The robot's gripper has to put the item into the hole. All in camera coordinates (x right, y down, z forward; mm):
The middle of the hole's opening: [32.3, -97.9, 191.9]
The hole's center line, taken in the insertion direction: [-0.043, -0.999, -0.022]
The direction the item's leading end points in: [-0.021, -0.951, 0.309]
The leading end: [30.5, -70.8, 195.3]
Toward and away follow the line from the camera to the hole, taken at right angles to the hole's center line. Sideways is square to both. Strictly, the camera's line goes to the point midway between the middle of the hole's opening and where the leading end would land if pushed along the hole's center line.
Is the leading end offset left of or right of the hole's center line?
Left
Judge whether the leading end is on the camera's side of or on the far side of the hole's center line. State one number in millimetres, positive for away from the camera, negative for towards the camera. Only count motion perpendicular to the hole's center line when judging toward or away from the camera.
2.2
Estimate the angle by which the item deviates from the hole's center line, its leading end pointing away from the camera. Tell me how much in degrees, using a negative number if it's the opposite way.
19
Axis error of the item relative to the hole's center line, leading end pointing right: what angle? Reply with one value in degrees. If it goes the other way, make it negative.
-2
